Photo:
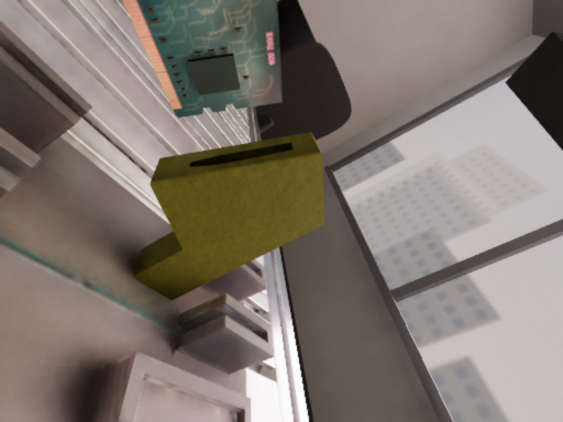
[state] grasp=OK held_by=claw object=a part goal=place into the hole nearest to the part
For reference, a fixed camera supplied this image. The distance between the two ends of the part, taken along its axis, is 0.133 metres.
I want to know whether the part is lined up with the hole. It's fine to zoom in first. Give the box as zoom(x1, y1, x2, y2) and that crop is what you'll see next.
zoom(100, 0, 360, 260)
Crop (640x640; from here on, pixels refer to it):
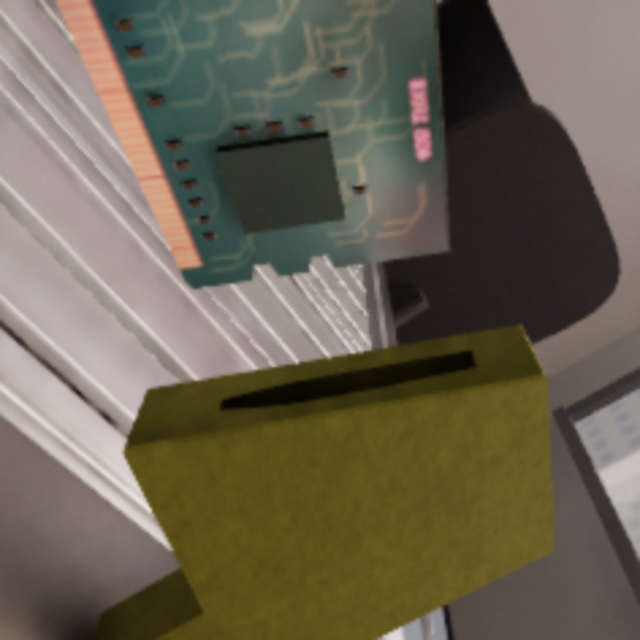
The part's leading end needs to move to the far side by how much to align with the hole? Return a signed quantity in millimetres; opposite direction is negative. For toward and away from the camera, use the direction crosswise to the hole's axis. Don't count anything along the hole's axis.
-1
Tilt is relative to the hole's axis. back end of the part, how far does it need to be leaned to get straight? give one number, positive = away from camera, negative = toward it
+19°
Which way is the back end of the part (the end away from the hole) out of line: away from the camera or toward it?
Toward it
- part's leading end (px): x=320, y=267
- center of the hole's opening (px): x=348, y=382
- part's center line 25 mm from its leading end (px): x=262, y=35
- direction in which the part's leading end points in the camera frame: [0.05, 0.51, 0.86]
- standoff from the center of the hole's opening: 15 mm
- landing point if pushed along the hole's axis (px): x=347, y=379
